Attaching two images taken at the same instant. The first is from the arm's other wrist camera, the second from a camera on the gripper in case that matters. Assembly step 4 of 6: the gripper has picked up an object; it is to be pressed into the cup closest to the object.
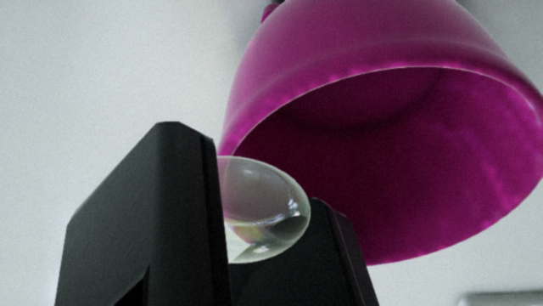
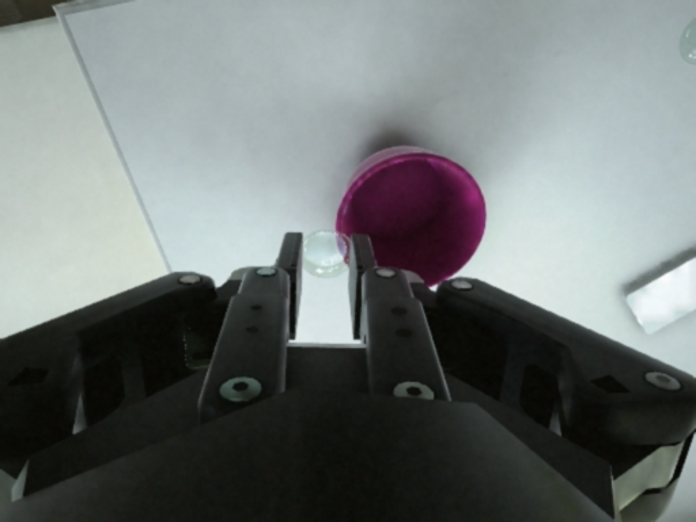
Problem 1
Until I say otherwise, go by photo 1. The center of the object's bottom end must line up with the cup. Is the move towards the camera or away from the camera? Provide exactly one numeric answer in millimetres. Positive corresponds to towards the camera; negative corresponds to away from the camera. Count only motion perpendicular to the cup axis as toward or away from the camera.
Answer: -25.9
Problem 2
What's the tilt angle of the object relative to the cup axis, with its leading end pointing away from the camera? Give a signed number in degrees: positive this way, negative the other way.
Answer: -1
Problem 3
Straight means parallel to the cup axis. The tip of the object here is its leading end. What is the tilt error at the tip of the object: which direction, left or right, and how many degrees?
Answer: Right, 7°
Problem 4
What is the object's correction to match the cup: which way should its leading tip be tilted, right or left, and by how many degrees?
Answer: Left, 7 degrees
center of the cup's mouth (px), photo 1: x=381, y=185
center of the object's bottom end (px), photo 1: x=232, y=193
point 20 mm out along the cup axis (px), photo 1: x=407, y=292
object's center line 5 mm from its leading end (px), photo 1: x=228, y=228
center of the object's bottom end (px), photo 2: x=325, y=249
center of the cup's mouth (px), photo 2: x=411, y=228
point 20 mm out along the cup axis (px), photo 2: x=423, y=253
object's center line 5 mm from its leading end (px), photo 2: x=325, y=257
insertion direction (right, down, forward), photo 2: [-0.10, -0.49, 0.86]
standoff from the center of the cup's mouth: 15.5 mm
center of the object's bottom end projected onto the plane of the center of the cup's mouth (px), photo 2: x=323, y=229
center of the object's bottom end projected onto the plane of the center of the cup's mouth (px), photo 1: x=228, y=103
